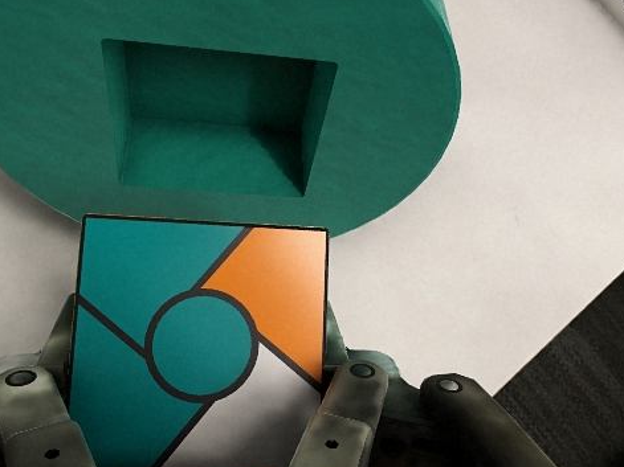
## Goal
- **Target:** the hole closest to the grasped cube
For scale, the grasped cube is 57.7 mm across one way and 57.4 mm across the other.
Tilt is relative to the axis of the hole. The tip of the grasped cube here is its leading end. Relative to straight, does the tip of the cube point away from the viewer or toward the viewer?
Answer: toward
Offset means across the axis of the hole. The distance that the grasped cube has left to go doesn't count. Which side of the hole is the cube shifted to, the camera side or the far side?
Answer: The far side, 3.7 mm.
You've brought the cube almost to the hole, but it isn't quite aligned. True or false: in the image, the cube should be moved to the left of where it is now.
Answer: False
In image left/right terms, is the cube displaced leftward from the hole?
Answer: Yes
